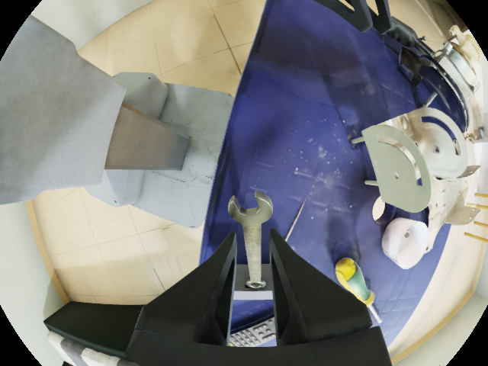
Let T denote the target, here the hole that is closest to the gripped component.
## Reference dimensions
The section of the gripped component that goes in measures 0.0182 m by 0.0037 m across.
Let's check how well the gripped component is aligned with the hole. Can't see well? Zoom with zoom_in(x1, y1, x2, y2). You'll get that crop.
zoom_in(200, 220, 300, 320)
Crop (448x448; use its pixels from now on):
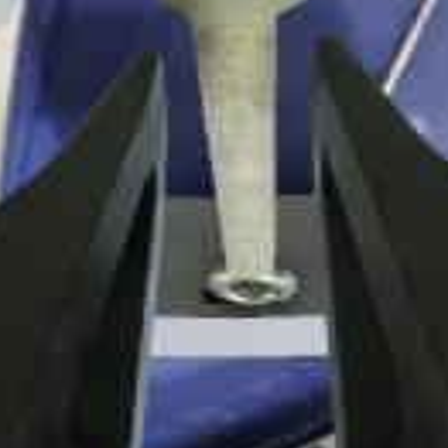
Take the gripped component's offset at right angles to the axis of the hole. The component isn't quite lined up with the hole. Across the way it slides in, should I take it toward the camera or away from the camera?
away
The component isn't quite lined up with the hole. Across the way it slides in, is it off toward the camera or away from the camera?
toward
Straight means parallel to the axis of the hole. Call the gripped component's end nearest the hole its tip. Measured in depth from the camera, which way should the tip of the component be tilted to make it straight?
Toward the camera
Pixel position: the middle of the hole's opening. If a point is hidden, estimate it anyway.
[244, 295]
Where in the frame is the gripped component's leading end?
[252, 298]
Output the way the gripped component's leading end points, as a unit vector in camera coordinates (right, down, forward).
[0.08, 0.78, 0.62]
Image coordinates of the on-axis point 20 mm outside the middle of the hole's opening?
[242, 249]
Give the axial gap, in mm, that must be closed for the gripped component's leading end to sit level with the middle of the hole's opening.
2.4 mm
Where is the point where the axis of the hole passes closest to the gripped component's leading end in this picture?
[244, 290]
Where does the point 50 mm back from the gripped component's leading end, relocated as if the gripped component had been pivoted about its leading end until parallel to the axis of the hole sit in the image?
[248, 161]
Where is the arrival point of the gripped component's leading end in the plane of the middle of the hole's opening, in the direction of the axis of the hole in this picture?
[253, 303]
